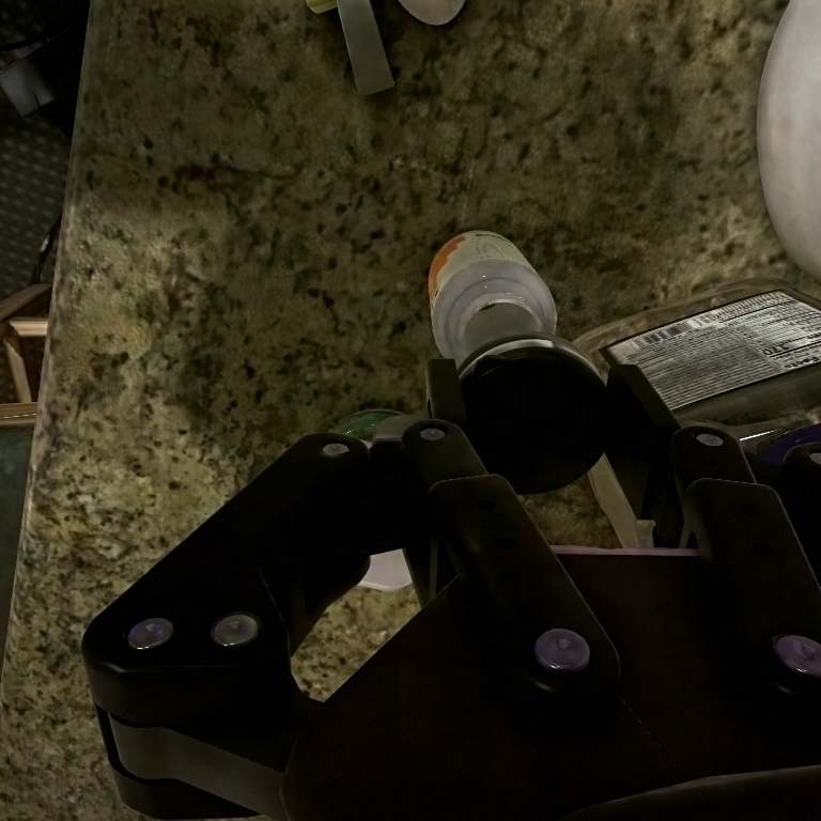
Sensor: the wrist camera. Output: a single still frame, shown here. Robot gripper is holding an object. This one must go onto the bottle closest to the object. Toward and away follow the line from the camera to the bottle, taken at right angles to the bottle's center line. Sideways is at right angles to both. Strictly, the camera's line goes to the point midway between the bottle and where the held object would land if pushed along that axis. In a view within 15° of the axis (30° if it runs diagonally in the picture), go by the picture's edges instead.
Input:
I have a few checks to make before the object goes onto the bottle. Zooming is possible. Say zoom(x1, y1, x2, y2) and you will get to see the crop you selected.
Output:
zoom(330, 160, 640, 470)
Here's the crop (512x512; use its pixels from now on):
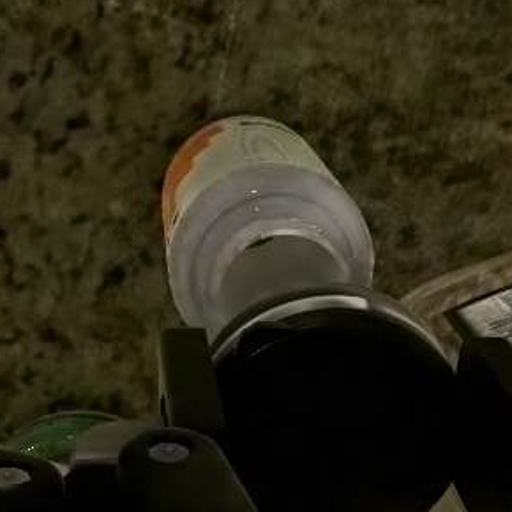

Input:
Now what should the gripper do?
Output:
Swing the object's back end 3° to the right and 4° toward the viewer, pivoting on its leading end. Shift the object 9 mm away from the viewer. Then guide it straight on.
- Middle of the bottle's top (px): (282, 298)
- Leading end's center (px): (319, 400)
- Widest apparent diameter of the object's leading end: 258 px
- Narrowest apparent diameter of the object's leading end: 223 px
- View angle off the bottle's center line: 19°
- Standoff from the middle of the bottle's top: 78 mm
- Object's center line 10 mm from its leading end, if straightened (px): (329, 426)
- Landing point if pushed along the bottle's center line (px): (265, 262)
